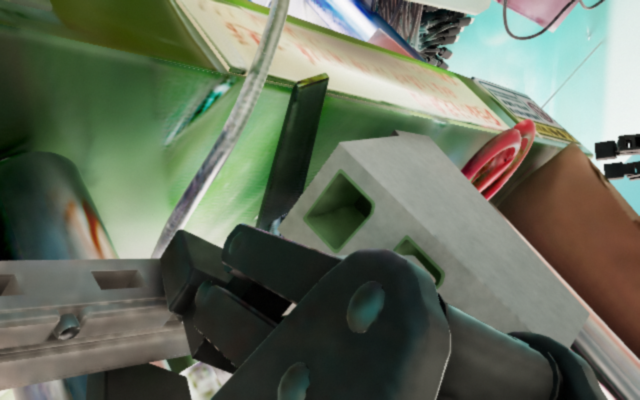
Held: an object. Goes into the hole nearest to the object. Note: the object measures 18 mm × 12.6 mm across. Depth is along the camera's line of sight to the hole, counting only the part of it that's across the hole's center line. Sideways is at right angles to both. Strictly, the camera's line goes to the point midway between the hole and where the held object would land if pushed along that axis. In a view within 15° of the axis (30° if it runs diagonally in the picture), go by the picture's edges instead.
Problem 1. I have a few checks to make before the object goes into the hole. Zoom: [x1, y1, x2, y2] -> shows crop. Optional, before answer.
[340, 210, 530, 400]
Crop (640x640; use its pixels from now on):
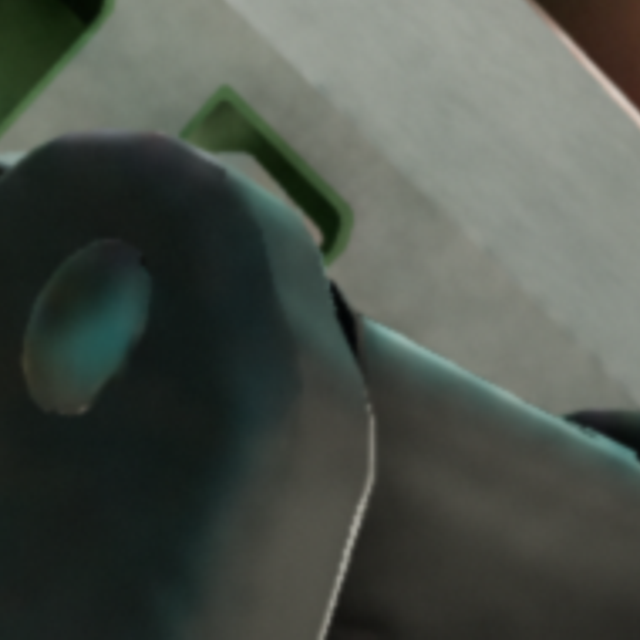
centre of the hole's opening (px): [217, 238]
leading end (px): [231, 255]
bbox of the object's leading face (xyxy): [135, 147, 332, 363]
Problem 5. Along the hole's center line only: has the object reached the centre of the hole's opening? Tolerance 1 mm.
no
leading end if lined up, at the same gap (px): [181, 258]
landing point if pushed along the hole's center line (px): [265, 235]
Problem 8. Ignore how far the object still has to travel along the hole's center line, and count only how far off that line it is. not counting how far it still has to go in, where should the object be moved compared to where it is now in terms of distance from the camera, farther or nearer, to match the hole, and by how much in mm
farther, 4.9 mm
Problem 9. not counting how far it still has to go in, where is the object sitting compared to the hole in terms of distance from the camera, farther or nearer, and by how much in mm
nearer, 4.9 mm
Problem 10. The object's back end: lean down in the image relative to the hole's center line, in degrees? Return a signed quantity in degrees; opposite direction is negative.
-10.6
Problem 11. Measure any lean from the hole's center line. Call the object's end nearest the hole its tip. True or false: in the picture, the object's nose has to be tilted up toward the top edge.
True
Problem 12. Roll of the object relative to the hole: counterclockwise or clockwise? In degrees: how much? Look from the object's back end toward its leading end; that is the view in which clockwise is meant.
counterclockwise, 1.0°
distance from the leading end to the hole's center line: 5.4 mm
